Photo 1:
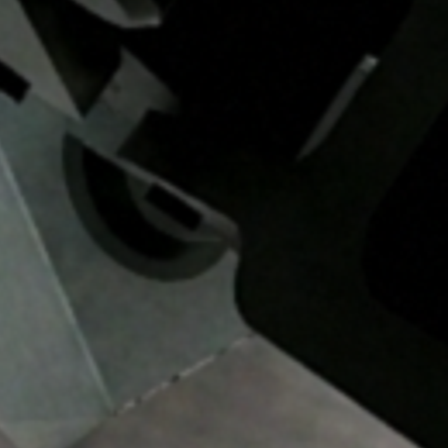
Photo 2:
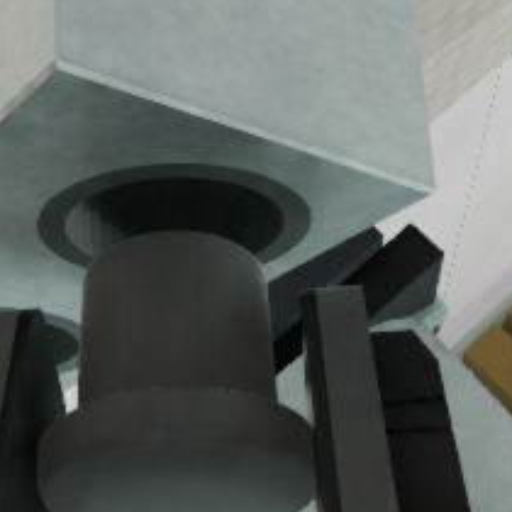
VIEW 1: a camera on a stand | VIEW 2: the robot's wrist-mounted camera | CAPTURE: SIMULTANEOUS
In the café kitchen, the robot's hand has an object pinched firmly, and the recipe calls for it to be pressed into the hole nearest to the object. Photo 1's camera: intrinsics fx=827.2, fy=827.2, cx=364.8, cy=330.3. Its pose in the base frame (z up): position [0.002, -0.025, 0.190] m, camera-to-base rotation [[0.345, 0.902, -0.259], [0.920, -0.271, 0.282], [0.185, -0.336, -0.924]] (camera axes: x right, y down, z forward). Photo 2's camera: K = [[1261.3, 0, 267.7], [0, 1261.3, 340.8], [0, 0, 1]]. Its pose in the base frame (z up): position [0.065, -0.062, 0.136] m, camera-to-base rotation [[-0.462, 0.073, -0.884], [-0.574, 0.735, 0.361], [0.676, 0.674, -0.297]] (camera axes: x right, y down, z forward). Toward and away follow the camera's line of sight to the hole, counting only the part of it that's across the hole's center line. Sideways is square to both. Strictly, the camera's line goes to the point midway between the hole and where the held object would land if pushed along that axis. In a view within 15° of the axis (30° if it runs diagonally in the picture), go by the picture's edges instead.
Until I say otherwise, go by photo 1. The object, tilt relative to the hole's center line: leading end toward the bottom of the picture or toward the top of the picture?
up
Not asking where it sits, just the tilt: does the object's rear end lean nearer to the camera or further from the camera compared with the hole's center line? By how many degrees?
nearer, 7°
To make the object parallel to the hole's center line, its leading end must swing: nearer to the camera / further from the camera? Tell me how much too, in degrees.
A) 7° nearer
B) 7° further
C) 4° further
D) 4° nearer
A
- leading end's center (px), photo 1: [186, 169]
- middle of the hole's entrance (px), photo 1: [160, 177]
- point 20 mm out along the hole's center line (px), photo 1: [246, 145]
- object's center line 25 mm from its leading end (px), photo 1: [294, 150]
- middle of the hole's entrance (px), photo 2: [175, 227]
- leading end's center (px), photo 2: [174, 276]
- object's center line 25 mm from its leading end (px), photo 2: [179, 474]
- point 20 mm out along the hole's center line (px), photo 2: [181, 388]
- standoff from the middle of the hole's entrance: 6.3 mm
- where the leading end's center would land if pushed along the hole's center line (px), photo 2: [173, 227]
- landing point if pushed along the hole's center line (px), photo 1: [161, 179]
